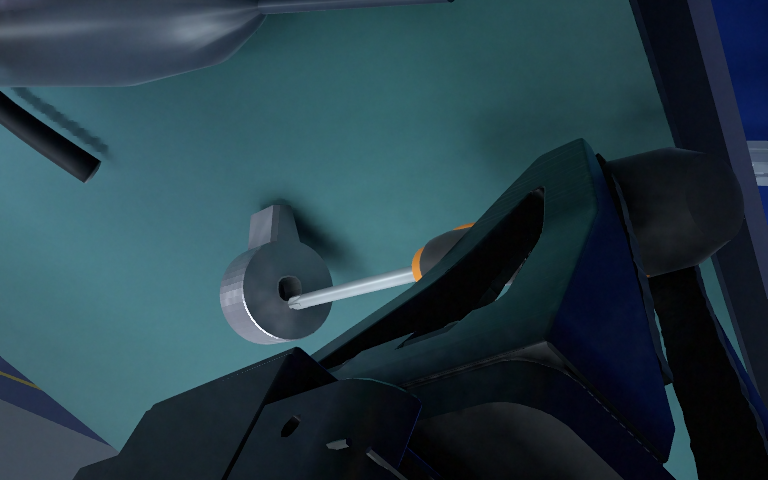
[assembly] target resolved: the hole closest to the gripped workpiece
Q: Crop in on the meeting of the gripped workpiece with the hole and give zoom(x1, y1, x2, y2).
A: zoom(250, 260, 350, 360)
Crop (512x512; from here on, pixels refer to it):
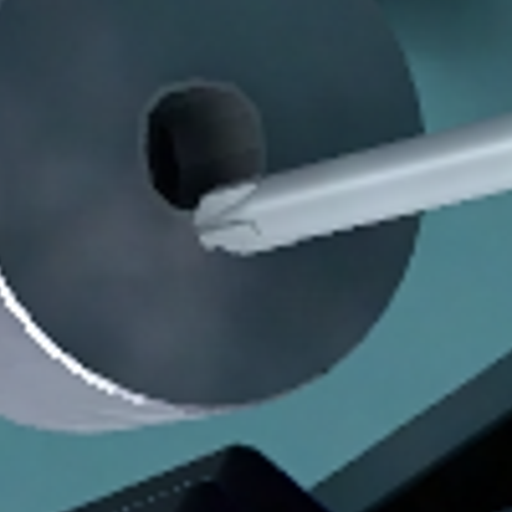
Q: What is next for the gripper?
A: Shift the gripped workpiece 4.8 mm toward the top of the picture and 1.6 mm to the far side. Then guide it straight in.
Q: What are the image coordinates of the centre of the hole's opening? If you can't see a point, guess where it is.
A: (202, 149)
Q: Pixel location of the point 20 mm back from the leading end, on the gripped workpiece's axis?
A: (349, 190)
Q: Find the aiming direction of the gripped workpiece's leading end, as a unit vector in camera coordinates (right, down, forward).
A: [-0.53, 0.17, 0.83]
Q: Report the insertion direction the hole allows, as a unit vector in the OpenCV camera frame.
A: [-0.54, 0.17, 0.82]
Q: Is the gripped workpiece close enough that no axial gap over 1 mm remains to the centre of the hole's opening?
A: Yes
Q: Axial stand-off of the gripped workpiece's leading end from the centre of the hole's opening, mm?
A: 0.5 mm
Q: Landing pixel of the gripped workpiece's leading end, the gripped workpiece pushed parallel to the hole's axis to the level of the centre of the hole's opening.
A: (199, 228)
